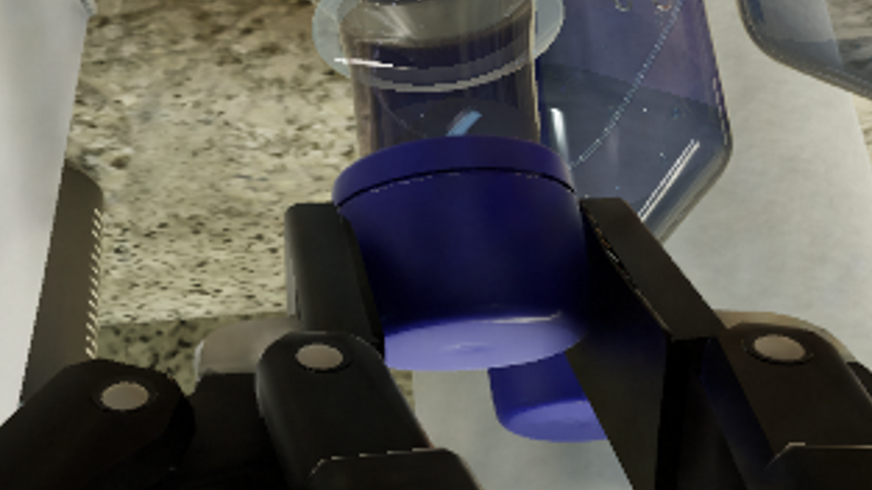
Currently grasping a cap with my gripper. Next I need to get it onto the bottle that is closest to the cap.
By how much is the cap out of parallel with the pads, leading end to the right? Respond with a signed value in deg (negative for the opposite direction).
-1
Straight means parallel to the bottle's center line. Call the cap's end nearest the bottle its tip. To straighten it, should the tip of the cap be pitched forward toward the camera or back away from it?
The tip should be pitched back away from the camera.
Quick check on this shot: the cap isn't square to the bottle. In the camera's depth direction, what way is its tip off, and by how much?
Toward the camera, 8°
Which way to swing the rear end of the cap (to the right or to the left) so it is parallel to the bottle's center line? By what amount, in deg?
1° left
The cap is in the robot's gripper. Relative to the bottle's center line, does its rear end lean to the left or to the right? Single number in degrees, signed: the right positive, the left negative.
1
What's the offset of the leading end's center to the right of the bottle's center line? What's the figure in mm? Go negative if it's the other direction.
-0.6
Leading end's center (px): (446,176)
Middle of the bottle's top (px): (448,144)
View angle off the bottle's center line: 61°
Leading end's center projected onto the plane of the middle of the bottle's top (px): (443,144)
